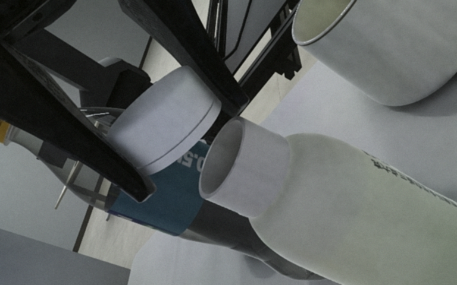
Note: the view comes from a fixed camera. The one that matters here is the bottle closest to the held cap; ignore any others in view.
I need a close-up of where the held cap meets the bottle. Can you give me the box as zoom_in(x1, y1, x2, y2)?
zoom_in(110, 60, 290, 240)
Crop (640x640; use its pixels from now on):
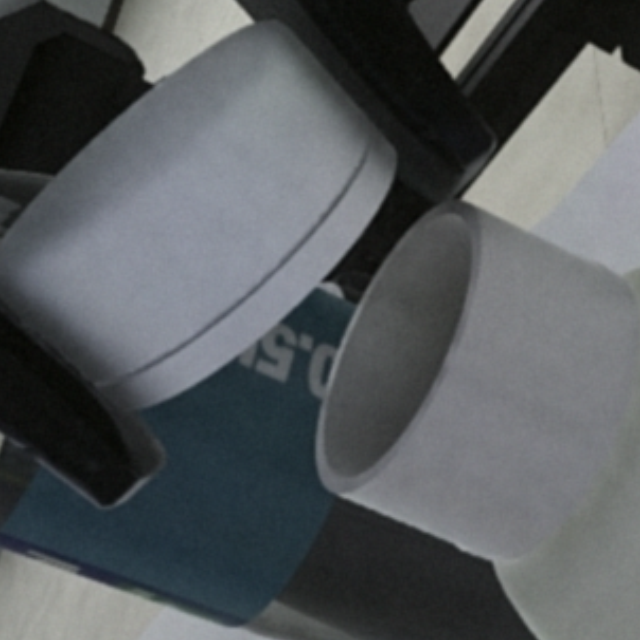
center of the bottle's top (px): (393, 343)
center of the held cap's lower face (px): (246, 269)
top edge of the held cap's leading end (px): (379, 140)
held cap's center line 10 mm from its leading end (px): (180, 198)
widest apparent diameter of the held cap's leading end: 385 px
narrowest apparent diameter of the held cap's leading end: 106 px
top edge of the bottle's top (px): (460, 197)
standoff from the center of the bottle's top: 16.8 mm
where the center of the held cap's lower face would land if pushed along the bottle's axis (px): (388, 334)
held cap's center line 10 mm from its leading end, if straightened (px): (156, 228)
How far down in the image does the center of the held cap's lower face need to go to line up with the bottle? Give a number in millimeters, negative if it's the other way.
0.7
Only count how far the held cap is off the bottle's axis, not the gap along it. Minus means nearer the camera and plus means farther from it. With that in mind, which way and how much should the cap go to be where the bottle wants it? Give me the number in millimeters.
-2.6 mm
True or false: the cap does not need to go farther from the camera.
True
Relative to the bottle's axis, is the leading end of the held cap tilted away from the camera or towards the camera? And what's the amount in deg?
4° away
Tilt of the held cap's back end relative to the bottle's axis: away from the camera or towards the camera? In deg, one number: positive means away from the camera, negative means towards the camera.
-4
